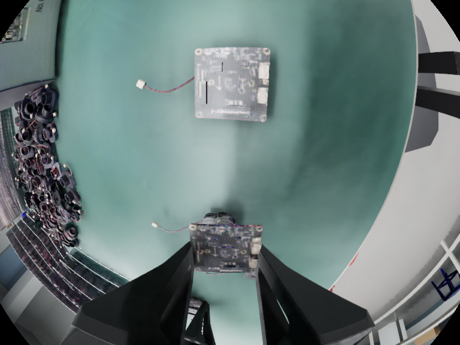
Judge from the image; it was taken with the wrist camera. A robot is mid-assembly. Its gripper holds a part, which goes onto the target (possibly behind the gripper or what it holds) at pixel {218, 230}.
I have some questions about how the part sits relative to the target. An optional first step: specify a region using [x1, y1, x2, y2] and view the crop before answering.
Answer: [160, 140, 320, 300]
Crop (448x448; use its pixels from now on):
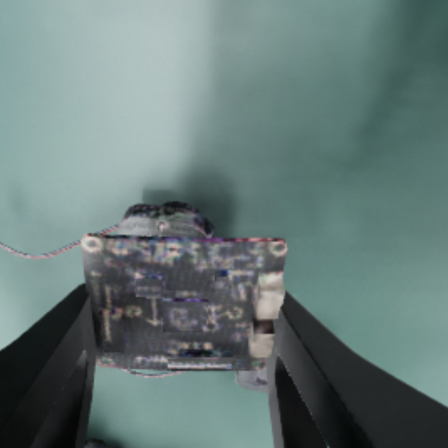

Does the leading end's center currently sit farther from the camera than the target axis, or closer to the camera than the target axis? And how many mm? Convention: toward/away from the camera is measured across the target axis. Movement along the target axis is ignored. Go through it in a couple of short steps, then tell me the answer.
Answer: Leading end at (182, 307), target at (164, 254)
Gap along the axis ≈ 28.2 mm
Pushed straight on, it lands at (206, 221)
Its miss has a component of 43.9 px closer to the camera
Scale that way ≈ 2.79 px/mm
Offset = 43.9 / 2.79 = 15.7 mm
Answer: closer, 15.7 mm

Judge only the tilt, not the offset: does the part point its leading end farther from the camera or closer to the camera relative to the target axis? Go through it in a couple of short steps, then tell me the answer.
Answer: Leading end at (182, 307)
10 mm back along its center line: (181, 343)
If it were straight, that would be at (171, 345)
The difference has a component of 4.0 px closer to the camera
At about 2.88 px/mm, that's 4.0 / 2.88 = 1.4 mm
Its rear end leans asin(1.4 / 10) = 8° that way, so its leading end points farther from the camera
Answer: farther

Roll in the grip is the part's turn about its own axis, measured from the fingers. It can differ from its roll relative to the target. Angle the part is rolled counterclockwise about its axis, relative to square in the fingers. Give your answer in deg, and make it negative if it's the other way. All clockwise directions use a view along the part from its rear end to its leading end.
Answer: 0

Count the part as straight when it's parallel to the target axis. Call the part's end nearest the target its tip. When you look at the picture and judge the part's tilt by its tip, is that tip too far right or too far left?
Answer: The tip is too far left.

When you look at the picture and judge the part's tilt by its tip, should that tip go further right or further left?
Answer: The tip should go further right.
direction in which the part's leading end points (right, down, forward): [-0.01, -0.35, 0.94]
